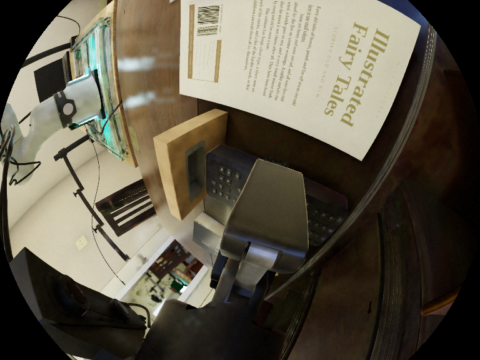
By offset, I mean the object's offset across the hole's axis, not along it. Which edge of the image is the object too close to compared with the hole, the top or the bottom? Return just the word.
top
